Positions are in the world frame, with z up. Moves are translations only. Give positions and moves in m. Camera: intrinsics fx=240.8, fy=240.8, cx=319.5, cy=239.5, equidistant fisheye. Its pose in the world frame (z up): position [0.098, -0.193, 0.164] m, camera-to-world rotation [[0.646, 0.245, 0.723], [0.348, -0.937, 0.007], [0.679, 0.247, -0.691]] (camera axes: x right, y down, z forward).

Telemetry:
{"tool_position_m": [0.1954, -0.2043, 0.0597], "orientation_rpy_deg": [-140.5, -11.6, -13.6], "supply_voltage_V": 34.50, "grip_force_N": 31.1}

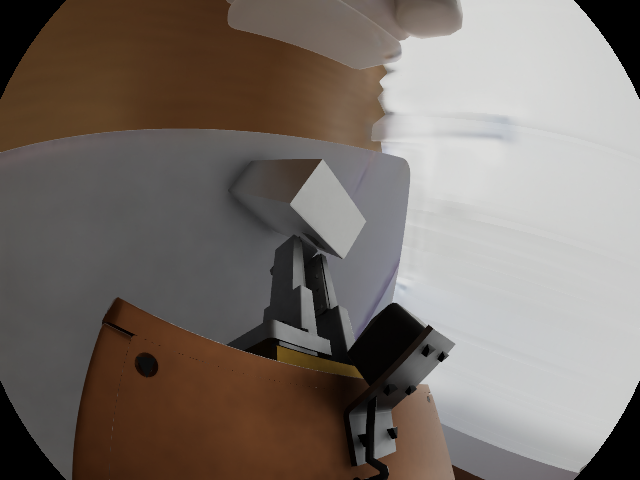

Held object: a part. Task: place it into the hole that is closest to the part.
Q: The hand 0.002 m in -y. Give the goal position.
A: [0.1954, -0.2063, 0.0597]
